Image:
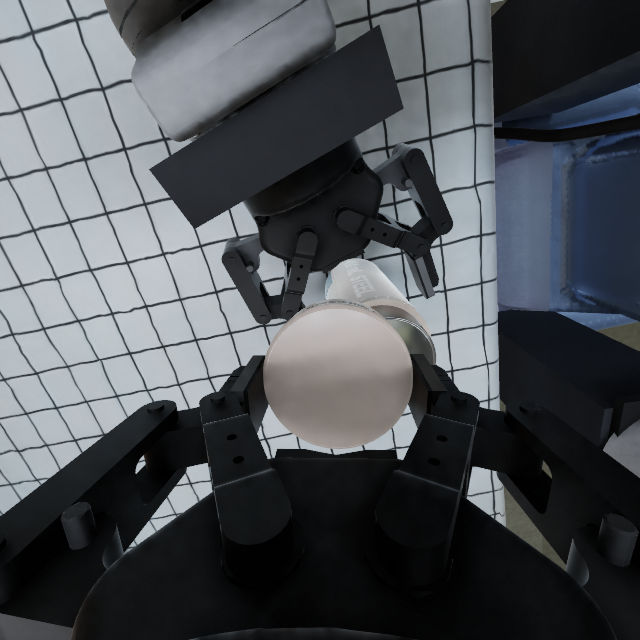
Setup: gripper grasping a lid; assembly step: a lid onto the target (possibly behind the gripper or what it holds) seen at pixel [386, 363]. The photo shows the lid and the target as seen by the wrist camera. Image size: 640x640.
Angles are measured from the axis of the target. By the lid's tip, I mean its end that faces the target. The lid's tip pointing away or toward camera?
away

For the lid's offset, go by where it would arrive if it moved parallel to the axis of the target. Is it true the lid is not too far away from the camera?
Yes

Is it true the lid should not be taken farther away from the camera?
No

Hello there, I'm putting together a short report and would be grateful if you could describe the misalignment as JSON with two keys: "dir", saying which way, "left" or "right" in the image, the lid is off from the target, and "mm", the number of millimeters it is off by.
{"dir": "left", "mm": 24.2}

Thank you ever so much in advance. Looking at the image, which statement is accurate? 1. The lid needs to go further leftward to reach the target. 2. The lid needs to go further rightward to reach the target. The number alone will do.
2
